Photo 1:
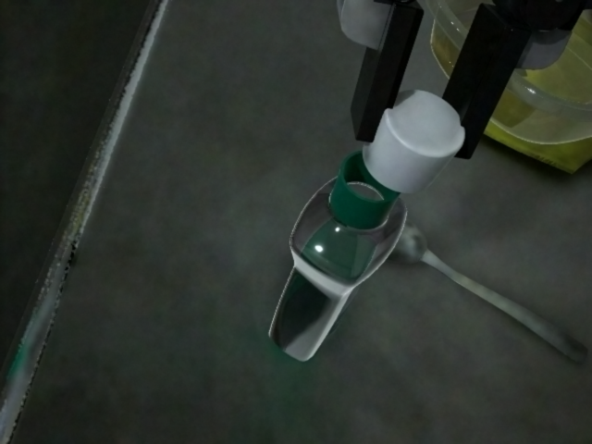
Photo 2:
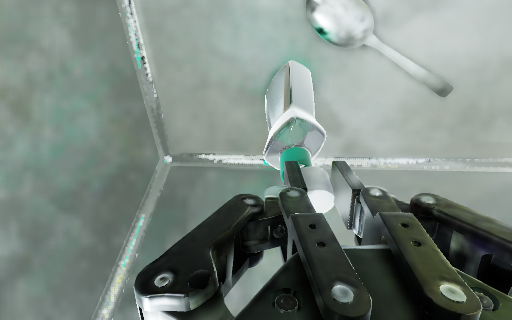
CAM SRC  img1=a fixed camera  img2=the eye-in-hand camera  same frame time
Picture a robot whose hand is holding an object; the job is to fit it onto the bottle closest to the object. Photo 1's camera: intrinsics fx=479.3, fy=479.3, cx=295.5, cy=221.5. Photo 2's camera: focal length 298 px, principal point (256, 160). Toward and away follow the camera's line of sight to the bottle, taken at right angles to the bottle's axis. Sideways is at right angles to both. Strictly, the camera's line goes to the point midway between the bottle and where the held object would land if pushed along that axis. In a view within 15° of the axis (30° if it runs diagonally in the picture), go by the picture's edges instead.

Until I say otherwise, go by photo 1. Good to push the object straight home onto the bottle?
No. Swing the object's back end 5.3° left, pivoting on its leading end. Shift the object 0.5 cm left and 0.4 cm closer to the camera. Then guide it straight on.
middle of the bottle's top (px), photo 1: (372, 175)
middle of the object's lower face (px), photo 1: (399, 160)
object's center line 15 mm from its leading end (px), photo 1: (421, 128)
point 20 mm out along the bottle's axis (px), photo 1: (392, 131)
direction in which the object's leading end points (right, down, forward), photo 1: [-0.22, 0.48, 0.85]
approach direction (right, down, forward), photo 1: [-0.14, 0.52, 0.84]
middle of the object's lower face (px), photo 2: (308, 180)
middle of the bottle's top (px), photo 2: (296, 175)
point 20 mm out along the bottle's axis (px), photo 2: (299, 199)
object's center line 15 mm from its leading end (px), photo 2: (313, 199)
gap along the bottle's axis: 0.6 cm
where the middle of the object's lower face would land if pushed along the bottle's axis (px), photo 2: (307, 172)
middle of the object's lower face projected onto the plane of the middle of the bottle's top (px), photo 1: (392, 173)
